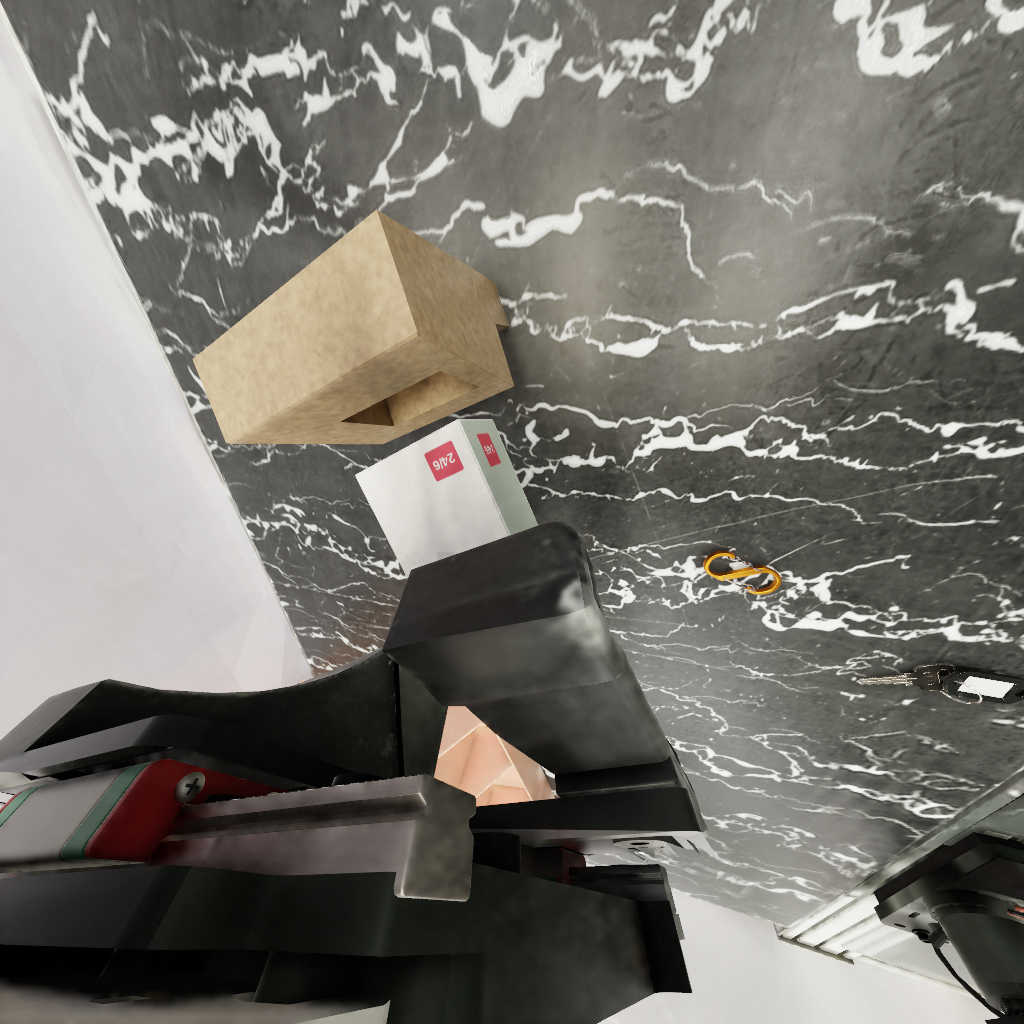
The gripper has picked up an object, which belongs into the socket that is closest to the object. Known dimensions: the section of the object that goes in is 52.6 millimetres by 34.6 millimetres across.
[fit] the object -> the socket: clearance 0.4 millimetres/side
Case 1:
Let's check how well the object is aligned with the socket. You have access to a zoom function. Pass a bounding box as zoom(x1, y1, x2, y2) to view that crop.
zoom(230, 280, 570, 620)
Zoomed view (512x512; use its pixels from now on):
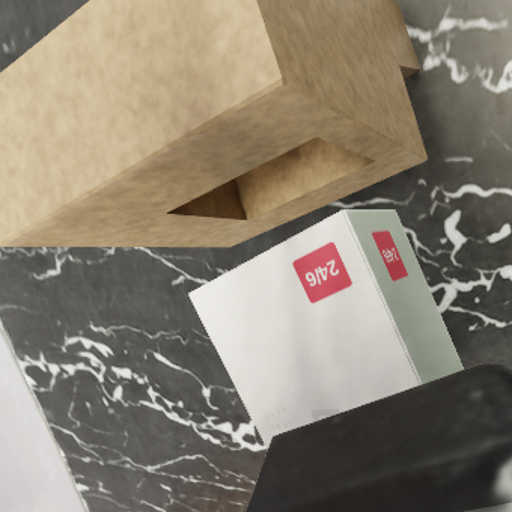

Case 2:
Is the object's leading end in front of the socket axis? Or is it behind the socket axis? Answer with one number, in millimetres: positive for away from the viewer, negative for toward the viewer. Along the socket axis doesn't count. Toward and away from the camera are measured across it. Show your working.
Leading end at (295, 249), socket at (275, 186)
Gap along the axis ≈ 21.4 mm
Pushed straight in, it lands at (270, 174)
Its miss has a component of 12.4 px toward the viewer
Scale that way ≈ 1.15 px/mm
Offset = 12.4 / 1.15 = 10.8 mm
So: -10.8

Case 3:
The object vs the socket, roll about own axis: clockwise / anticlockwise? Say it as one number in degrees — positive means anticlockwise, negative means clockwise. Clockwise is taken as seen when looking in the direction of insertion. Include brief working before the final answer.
Across its leading end, its midline runs from (229, 284) to (373, 208)
Matched to the socket, that would run from (229, 284) to (372, 208)
So it's rolled about 0°
So: 0

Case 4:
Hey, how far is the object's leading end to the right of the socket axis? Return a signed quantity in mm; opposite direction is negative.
-0.3

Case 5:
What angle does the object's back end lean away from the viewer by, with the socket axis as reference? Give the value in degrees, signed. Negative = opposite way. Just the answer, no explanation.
1

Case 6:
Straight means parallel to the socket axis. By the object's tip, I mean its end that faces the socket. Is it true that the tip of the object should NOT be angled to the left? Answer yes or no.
yes

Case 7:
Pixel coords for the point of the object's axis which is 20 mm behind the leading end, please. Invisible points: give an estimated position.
(326, 313)

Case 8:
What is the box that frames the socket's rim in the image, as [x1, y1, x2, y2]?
[165, 136, 376, 220]

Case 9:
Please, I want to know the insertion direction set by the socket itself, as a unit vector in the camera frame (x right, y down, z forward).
[-0.30, -0.95, -0.10]

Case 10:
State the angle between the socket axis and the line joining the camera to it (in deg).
73

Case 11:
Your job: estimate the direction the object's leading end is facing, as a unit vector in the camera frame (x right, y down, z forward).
[-0.40, -0.90, -0.14]

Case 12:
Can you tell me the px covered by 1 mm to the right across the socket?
3.4

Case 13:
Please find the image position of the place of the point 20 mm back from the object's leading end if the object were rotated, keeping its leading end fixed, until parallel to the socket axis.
(318, 316)

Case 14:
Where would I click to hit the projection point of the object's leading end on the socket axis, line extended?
(299, 254)

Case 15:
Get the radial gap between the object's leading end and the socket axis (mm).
10.8

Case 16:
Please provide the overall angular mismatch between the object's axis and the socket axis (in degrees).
7
